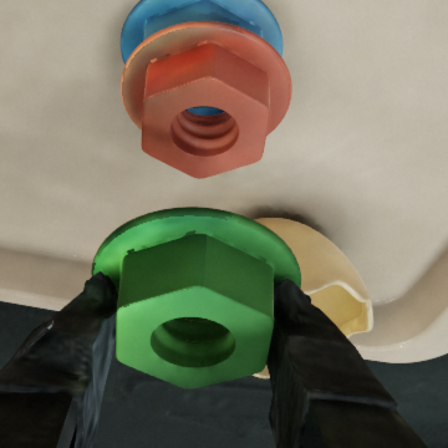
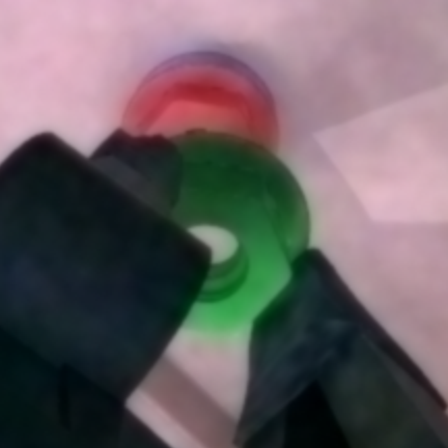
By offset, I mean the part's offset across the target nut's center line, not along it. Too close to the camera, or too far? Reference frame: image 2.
Too close.

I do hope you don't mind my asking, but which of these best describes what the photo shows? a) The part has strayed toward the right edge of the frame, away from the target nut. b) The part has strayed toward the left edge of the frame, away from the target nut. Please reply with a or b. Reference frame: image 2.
a
